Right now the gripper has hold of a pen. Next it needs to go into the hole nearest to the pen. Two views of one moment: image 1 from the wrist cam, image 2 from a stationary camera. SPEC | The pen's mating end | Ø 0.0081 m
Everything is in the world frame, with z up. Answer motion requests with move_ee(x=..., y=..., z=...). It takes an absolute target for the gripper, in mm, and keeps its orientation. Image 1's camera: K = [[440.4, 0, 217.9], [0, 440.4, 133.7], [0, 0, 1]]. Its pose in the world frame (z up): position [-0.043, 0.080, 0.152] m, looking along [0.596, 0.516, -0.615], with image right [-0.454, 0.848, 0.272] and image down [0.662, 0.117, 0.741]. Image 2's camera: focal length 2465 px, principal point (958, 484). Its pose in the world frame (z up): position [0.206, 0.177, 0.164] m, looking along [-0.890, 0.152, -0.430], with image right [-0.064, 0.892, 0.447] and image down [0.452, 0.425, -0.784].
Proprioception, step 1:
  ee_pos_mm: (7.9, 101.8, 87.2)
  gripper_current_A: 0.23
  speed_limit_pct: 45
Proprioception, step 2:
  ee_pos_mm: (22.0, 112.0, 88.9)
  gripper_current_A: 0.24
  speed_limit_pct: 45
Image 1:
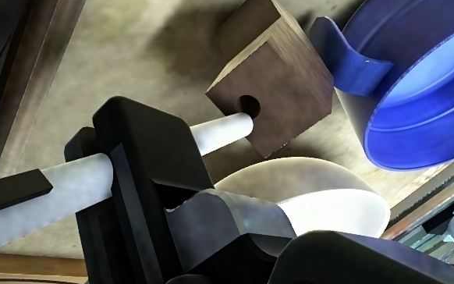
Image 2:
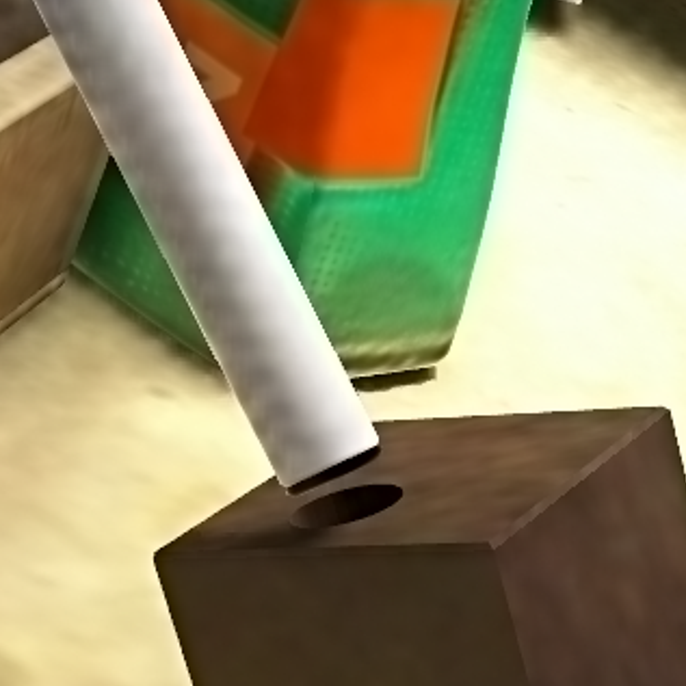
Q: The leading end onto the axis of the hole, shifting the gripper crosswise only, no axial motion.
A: move_ee(x=17.7, y=110.9, z=87.5)
